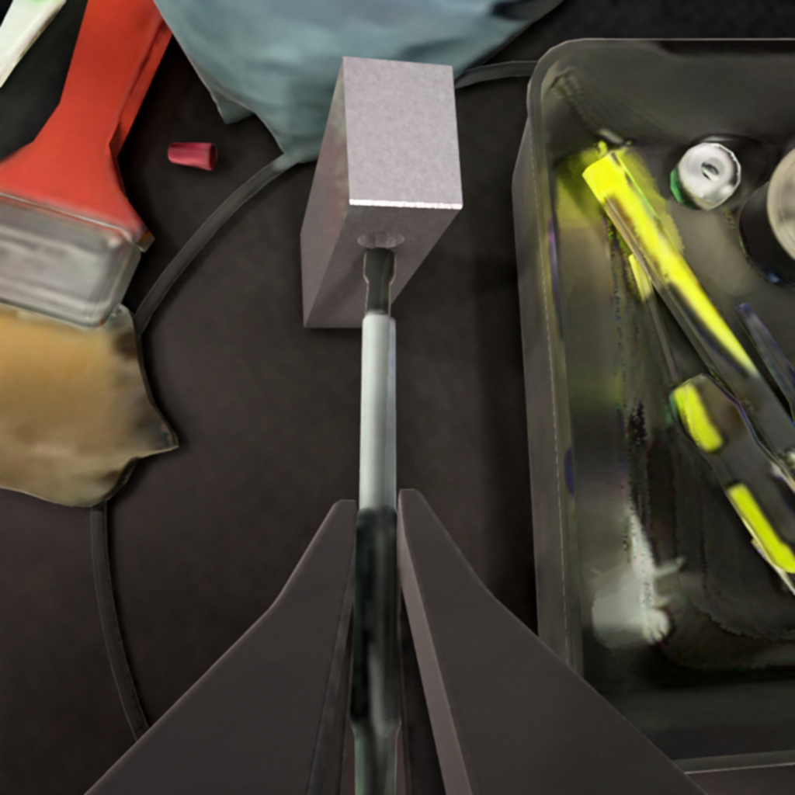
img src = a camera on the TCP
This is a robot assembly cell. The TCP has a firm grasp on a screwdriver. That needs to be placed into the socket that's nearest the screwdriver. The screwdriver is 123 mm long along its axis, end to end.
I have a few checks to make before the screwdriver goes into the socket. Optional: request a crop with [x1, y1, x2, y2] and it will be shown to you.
[300, 190, 500, 390]
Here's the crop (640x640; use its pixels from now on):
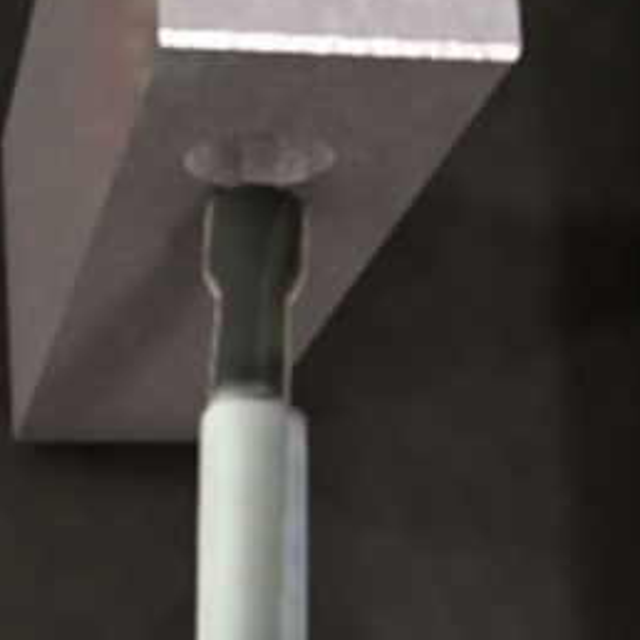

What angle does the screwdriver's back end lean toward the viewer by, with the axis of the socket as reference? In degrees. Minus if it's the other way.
12

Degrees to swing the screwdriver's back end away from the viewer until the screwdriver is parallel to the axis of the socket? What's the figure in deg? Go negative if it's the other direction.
12

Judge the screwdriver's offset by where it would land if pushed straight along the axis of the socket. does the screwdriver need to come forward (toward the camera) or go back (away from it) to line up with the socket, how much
forward, 4.4 mm

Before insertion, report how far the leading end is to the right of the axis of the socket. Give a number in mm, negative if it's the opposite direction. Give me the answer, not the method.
-0.2

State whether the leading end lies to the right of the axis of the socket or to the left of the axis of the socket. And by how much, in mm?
0.2 mm left

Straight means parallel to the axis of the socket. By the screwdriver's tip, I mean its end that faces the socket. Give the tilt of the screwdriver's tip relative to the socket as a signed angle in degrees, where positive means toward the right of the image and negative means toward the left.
+3°

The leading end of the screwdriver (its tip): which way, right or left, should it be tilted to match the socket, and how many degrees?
Left, 3°
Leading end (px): [257, 203]
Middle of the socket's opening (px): [259, 160]
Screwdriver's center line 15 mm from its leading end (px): [255, 429]
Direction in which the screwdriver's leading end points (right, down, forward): [0.00, -0.93, 0.36]

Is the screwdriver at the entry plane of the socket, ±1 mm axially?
Yes
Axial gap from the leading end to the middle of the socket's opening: 1.0 mm
